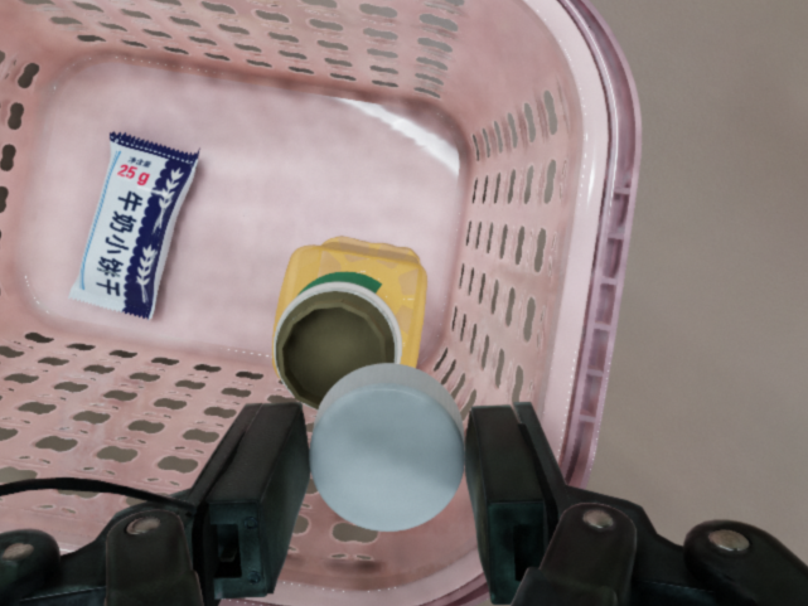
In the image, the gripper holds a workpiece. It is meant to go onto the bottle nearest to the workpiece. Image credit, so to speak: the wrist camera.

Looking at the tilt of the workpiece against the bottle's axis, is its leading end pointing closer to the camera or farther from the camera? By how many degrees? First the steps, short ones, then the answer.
If it were straight, the workpiece would be seen about 19° from end-on
It's seen about 28° from end-on
Its rear end leans 28 - 19 = 9° farther from the camera, so its leading end points closer to the camera
Answer: 9° closer
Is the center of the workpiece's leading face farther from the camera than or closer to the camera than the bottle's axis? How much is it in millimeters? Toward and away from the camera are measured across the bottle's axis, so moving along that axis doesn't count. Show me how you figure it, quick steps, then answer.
Leading end at (388, 434), bottle at (332, 357)
Gap along the axis ≈ 26.6 mm
Pushed straight on, it lands at (391, 403)
Its miss has a component of 28.2 px farther from the camera
Scale that way ≈ 3.33 px/mm
Offset = 28.2 / 3.33 = 8.5 mm
Answer: 8.5 mm farther
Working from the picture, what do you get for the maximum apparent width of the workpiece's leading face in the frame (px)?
150
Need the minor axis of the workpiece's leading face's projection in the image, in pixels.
141
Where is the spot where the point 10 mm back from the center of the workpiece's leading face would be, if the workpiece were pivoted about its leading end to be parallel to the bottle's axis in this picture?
(387, 448)
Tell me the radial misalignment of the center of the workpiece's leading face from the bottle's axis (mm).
22.8
